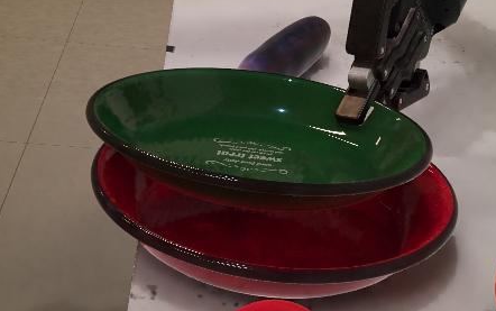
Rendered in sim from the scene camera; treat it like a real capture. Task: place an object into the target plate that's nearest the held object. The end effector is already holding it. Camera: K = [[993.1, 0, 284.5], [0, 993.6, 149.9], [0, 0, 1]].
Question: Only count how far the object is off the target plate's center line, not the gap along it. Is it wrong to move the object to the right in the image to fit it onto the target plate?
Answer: No

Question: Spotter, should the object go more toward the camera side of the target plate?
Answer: No

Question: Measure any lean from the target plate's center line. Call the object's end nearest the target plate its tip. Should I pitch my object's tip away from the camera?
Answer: Yes.
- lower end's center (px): (256,162)
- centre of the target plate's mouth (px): (277,174)
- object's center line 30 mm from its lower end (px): (261,120)
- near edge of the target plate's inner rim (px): (268,265)
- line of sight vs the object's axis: 69°
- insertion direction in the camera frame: [-0.12, 0.90, 0.42]
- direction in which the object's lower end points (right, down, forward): [-0.13, 0.93, 0.34]
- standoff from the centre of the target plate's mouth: 10.3 mm
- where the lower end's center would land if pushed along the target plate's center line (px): (254,176)
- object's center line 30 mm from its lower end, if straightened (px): (261,121)
